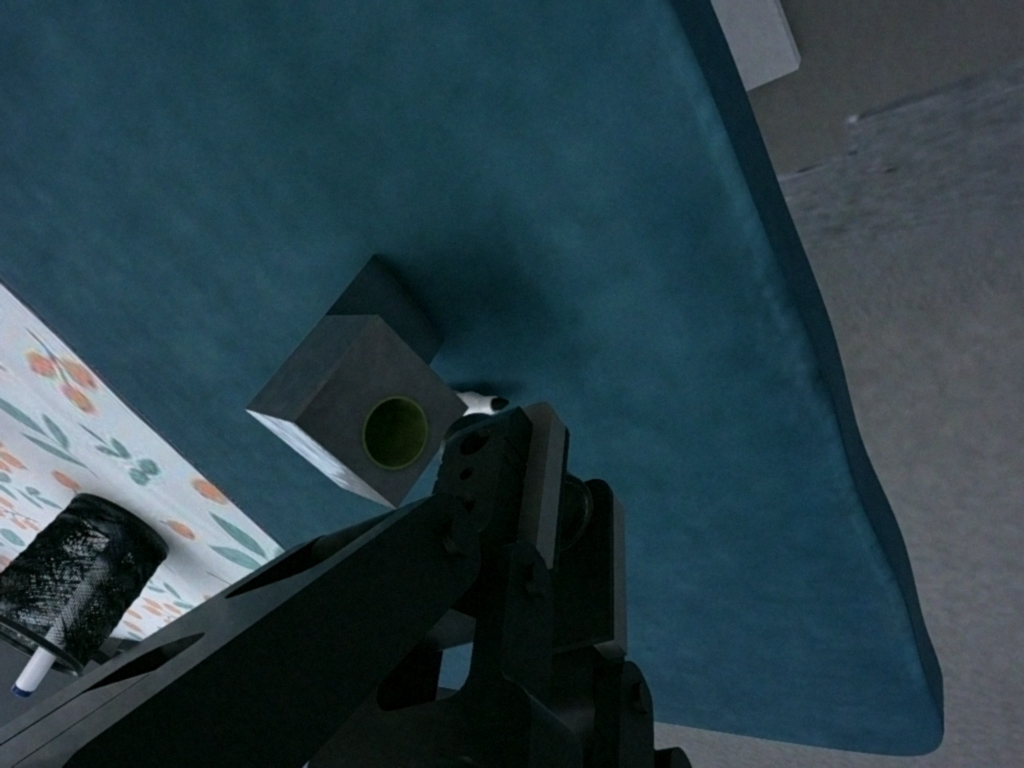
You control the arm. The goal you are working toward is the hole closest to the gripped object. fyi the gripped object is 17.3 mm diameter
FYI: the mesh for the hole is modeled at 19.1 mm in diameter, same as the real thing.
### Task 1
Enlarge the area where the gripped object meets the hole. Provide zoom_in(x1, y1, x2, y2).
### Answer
zoom_in(300, 310, 520, 530)
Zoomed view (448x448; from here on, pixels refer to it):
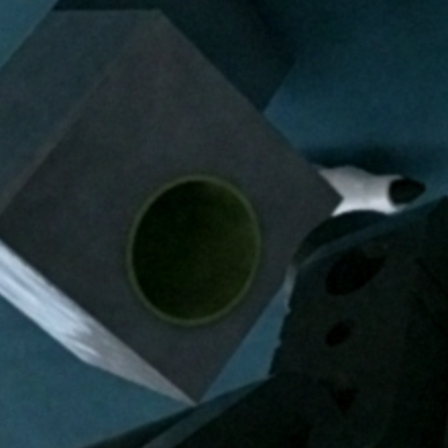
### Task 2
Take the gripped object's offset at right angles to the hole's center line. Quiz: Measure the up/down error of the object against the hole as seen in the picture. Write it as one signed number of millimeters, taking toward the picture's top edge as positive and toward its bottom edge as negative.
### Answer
+0.9 mm
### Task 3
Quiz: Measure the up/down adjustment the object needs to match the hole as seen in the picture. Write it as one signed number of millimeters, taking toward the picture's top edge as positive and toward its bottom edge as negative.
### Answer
-0.9 mm
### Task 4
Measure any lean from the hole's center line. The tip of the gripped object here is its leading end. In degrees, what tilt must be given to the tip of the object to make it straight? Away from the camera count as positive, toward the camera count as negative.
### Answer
-8°
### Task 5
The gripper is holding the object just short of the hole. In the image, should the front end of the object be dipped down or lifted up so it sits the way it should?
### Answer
down
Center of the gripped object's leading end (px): (353, 280)
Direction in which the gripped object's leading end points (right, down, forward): [-0.45, -0.25, 0.86]
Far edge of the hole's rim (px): (253, 263)
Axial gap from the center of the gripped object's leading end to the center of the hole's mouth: 39.4 mm
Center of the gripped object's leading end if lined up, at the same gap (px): (363, 291)
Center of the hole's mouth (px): (195, 250)
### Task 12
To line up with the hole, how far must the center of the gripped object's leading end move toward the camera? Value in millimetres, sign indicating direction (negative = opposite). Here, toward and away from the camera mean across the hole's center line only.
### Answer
-1.8
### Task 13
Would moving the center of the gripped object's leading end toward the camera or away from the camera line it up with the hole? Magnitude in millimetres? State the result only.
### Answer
1.8 mm away
